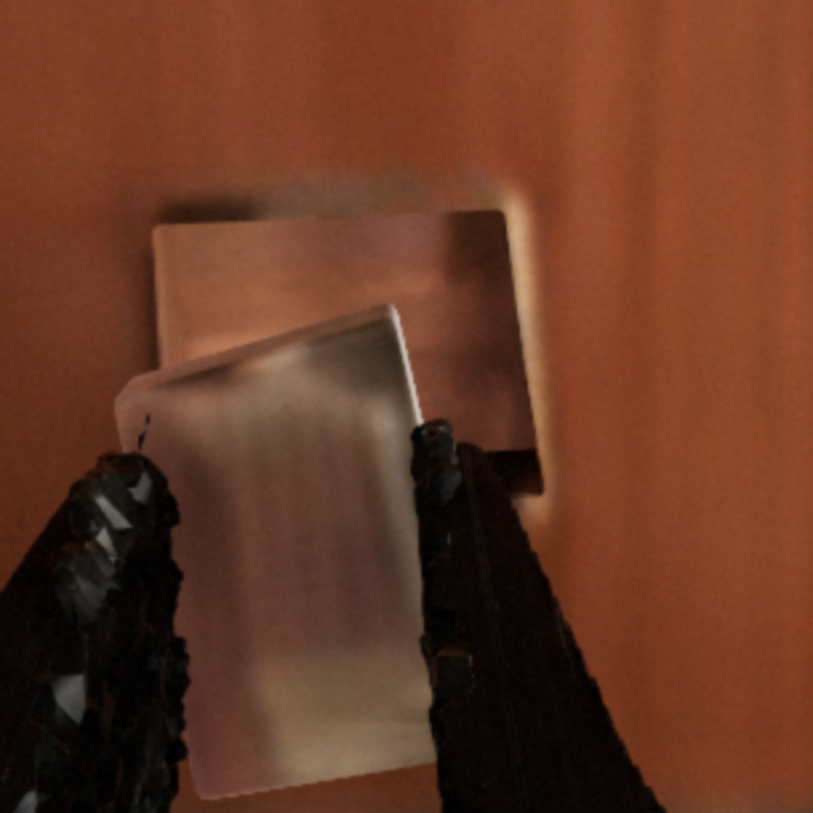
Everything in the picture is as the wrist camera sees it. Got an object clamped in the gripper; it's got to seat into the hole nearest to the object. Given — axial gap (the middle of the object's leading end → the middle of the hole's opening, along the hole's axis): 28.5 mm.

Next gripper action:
Swing the object's back end 12° away from the camera, pivoting on its leading end. Then slide it straight in.
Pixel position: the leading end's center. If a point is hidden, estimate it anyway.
x=300, y=539
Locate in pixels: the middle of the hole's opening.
x=336, y=364
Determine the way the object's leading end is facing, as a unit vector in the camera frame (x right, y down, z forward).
[0.04, -0.13, 0.99]
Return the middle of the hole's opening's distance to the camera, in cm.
13.8 cm
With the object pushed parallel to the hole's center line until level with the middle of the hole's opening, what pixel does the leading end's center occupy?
x=334, y=371
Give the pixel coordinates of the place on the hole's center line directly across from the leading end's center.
x=303, y=531
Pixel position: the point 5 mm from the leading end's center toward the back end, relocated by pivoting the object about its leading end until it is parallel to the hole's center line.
x=293, y=577
